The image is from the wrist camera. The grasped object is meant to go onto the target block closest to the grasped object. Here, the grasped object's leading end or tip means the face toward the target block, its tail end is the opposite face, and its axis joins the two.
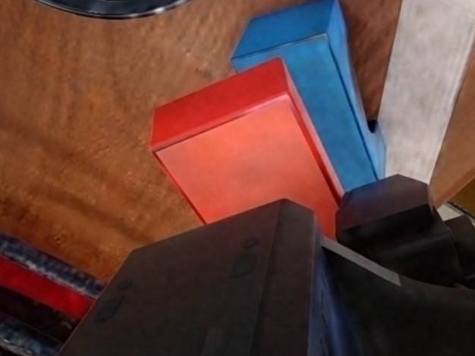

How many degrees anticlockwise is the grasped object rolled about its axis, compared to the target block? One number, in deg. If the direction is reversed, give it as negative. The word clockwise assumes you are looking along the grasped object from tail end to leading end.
1
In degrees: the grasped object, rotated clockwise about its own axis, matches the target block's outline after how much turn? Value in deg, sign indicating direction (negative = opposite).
1
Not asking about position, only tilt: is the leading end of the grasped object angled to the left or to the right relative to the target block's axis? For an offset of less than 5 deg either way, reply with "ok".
left
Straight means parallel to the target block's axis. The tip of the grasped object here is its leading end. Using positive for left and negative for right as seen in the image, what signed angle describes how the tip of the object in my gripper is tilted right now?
16°
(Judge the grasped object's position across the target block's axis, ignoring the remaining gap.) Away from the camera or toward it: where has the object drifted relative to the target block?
Toward it
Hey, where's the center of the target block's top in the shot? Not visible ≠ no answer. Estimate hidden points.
(312, 133)
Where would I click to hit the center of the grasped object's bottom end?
(294, 220)
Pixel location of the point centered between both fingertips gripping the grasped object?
(303, 239)
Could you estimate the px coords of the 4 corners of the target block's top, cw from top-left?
(227, 58), (327, 31), (386, 199), (300, 214)
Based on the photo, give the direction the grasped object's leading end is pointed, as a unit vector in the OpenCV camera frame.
[-0.12, -0.63, 0.77]
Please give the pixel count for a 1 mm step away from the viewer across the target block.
2.7
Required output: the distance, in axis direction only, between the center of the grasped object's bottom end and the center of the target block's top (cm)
3.83 cm
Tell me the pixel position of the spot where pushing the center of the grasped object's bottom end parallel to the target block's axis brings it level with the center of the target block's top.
(314, 132)
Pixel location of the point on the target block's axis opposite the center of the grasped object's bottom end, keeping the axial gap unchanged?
(292, 222)
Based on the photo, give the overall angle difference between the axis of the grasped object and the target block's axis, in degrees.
16 deg
